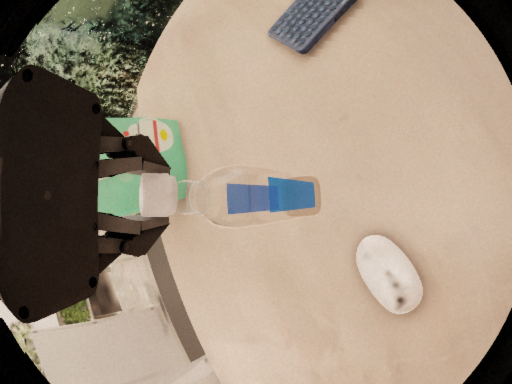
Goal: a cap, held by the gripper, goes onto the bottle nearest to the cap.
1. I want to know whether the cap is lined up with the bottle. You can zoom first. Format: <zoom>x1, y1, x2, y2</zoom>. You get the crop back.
<zoom>110, 140, 210, 240</zoom>
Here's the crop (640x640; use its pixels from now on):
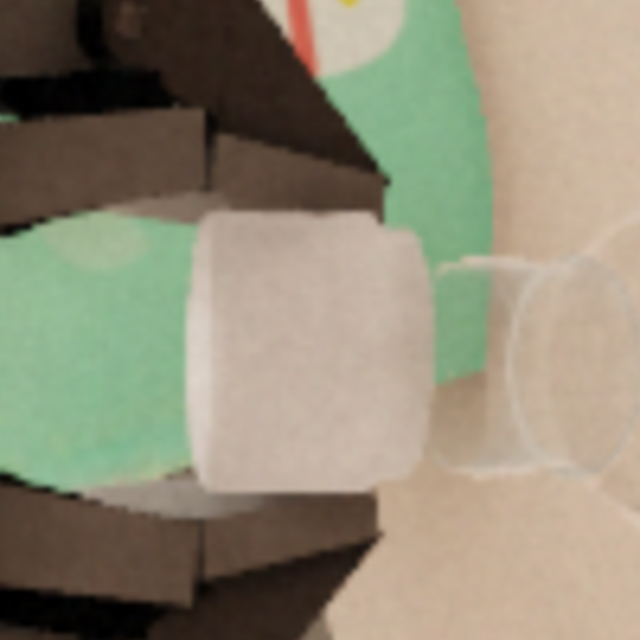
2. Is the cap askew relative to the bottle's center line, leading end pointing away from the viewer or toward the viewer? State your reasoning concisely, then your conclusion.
If it were straight, the cap would be seen about 62° from end-on
It's seen about 76° from end-on
Its rear end leans 76 - 62 = 14° away from the viewer, so its leading end points toward the viewer
Answer: Toward
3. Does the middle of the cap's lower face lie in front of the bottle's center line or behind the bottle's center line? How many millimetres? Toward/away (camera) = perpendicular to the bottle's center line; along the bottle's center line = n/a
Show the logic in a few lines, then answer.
Leading end at (402, 353), bottle at (464, 366)
Gap along the axis ≈ 8.8 mm
Pushed straight on, it lands at (465, 353)
Its miss has a component of 1.0 px toward the viewer
Scale that way ≈ 4.19 px/mm
Offset = 1.0 / 4.19 = 0.2 mm
Answer: 0.2 mm in front
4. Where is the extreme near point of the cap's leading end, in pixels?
(435, 352)
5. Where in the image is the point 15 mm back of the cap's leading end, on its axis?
(278, 351)
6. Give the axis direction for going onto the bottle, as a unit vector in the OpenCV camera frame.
[0.64, 0.01, 0.77]
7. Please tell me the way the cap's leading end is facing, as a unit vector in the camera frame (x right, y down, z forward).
[0.81, 0.02, 0.59]
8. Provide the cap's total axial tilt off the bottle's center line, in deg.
14
